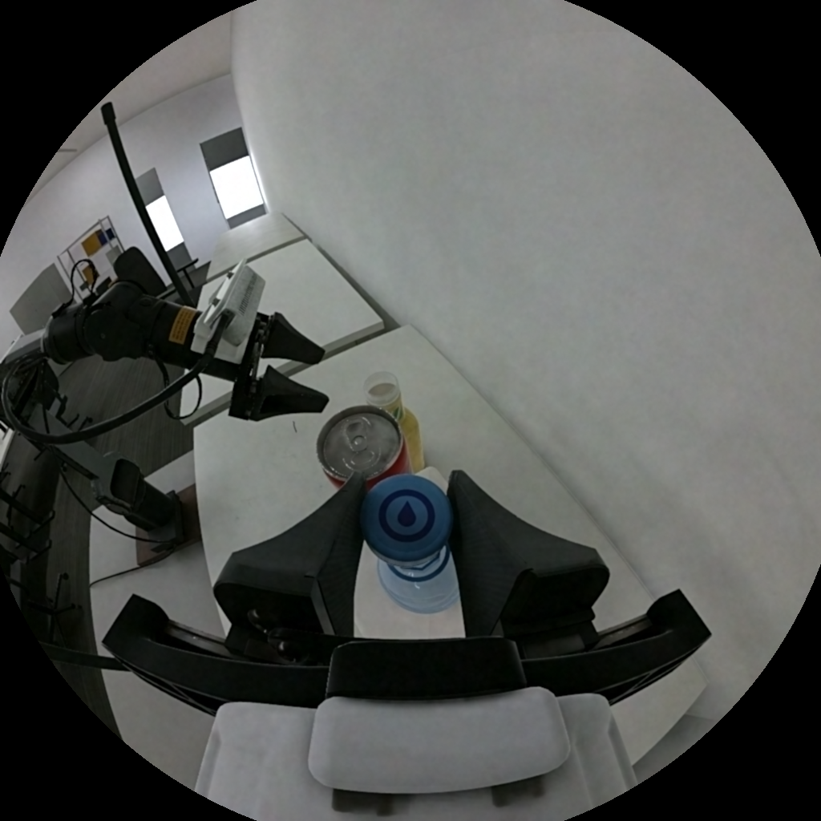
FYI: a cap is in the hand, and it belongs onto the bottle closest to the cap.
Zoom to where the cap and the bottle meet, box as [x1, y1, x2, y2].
[310, 460, 460, 610]
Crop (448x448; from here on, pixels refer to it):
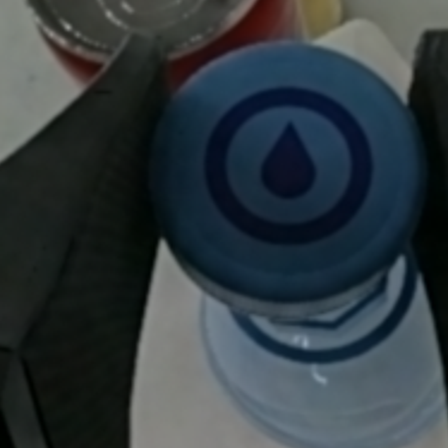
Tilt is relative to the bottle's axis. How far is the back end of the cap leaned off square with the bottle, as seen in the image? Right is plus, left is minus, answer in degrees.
8.0°
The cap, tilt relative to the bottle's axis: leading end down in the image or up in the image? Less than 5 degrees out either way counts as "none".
none
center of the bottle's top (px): (311, 252)
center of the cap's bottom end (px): (285, 194)
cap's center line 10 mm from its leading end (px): (287, 172)
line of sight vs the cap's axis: 14.7 degrees
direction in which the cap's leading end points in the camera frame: [-0.04, 0.59, 0.80]
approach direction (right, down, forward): [0.10, 0.61, 0.78]
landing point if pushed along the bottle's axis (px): (310, 251)
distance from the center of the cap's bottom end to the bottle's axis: 0.4 mm
